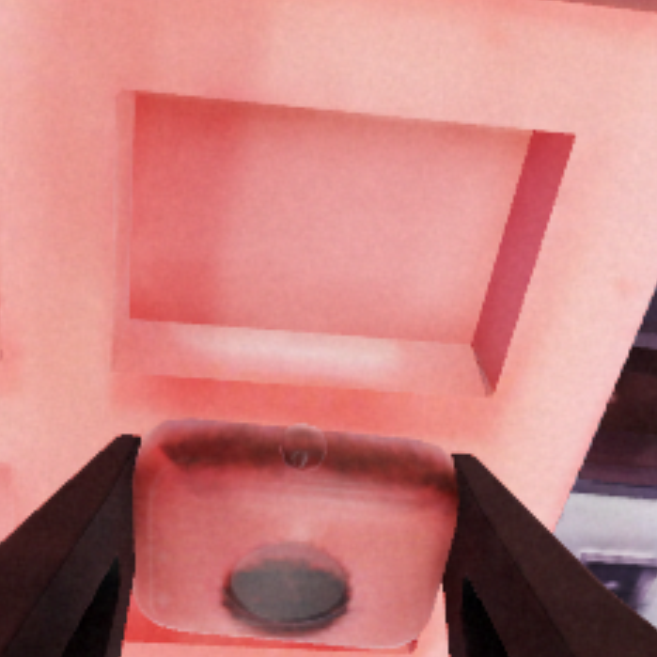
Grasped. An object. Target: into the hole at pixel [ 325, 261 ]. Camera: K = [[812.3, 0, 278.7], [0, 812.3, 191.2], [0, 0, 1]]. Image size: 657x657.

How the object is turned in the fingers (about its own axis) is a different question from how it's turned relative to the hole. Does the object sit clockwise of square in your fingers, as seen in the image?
Yes
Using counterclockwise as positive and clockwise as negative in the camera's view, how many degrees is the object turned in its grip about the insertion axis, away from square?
-3°
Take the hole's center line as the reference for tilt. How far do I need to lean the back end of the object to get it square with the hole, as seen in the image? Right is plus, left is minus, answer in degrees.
3°
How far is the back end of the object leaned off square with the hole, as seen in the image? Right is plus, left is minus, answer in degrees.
-3°
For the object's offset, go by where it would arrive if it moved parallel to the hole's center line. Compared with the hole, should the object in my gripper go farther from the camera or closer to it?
It should go closer to the camera.
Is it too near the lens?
No
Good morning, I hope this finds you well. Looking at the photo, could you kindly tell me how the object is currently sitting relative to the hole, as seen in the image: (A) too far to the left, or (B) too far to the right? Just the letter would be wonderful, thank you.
A
